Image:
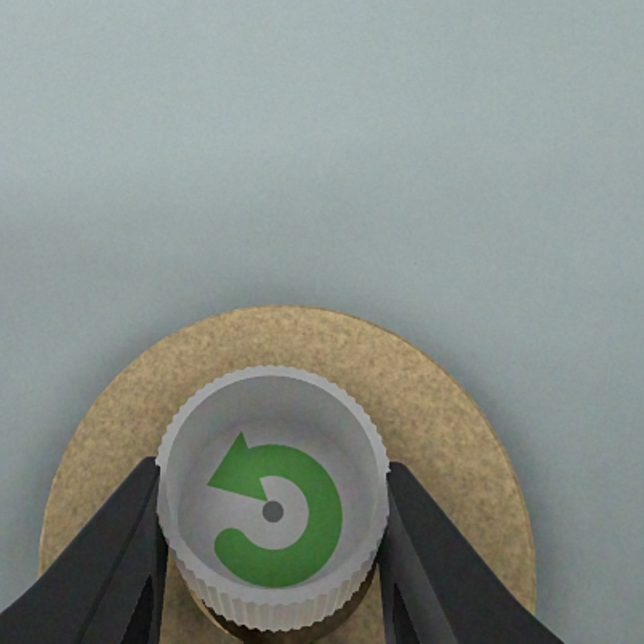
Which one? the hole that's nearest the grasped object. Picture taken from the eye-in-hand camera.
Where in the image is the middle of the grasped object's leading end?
[272, 515]
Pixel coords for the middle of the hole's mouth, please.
[276, 528]
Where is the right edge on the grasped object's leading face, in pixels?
[376, 515]
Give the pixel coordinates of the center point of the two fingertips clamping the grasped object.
[272, 493]
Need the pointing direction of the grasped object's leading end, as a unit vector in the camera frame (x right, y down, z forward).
[0.04, 0.67, 0.74]
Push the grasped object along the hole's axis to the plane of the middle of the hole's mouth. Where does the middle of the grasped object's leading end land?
[277, 526]
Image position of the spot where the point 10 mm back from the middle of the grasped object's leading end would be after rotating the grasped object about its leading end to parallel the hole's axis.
[265, 501]
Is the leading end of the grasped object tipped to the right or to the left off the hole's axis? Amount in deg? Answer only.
5 degrees left
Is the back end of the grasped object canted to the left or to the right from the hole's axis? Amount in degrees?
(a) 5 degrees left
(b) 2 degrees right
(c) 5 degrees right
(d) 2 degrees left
c
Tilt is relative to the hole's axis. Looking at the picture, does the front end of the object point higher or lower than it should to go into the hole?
lower
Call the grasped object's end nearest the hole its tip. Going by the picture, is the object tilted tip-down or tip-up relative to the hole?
tip-down
